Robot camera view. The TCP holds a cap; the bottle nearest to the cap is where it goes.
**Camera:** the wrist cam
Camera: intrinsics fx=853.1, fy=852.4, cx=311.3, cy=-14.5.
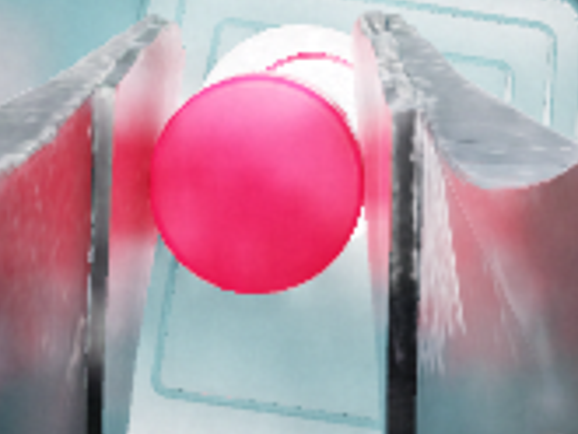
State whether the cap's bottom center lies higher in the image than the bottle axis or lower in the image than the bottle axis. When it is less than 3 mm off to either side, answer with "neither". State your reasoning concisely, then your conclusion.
Bottom at (263, 171), bottle at (316, 120)
Gap along the axis ≈ 34.9 mm
Pushed straight on, it lands at (264, 172)
Its miss has a component of 51.3 px down in the image
Scale that way ≈ 5.14 px/mm
Offset = 51.3 / 5.14 = 10.0 mm
Final answer: Lower
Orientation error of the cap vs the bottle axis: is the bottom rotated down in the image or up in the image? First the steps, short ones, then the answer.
Bottom at (263, 171)
10 mm back along its center line: (257, 181)
If it were straight, that would be at (263, 171)
The difference has a component of 10.3 px down in the image
At about 7.07 px/mm, that's 10.3 / 7.07 = 1.5 mm
Its top leans asin(1.5 / 10) = 9° that way, so its bottom points up in the image
Final answer: Up
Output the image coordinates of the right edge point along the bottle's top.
(378, 121)
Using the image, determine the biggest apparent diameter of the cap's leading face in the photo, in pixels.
205 px
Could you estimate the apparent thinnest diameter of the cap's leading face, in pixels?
201 px
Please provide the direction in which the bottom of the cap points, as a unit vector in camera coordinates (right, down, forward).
[0.03, 0.07, 1.00]
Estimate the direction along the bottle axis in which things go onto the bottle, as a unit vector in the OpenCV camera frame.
[-0.05, 0.22, 0.97]
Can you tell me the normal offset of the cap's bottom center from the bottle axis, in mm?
14.3 mm
